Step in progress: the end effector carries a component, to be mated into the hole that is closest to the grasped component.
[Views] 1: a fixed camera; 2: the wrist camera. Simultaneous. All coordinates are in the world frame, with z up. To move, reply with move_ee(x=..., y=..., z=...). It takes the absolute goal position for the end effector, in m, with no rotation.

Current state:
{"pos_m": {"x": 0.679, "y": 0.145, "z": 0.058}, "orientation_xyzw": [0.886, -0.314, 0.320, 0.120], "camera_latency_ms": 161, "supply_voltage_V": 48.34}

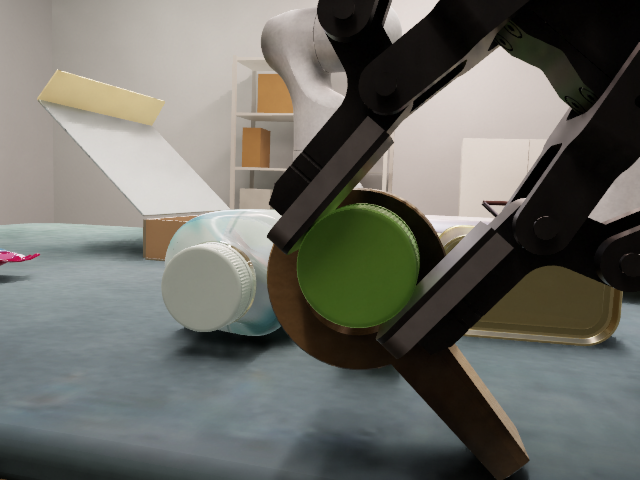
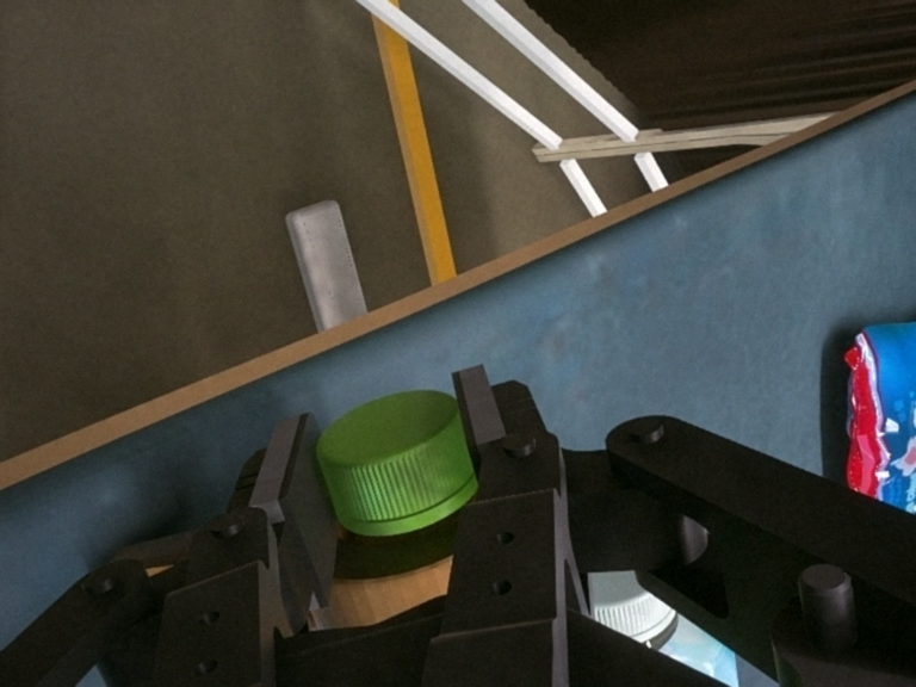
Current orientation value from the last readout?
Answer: [0.886, -0.314, 0.320, 0.120]
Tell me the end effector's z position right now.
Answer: 0.058
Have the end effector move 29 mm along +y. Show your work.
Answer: Now at {"x": 0.679, "y": 0.145, "z": 0.058}
Move by {"x": 0.000, "y": 0.029, "z": 0.000}
x: 0.679 + 0.000 = 0.679
y: 0.145 + 0.029 = 0.174
z: 0.058 + 0.000 = 0.058
Answer: move_ee(x=0.679, y=0.174, z=0.058)
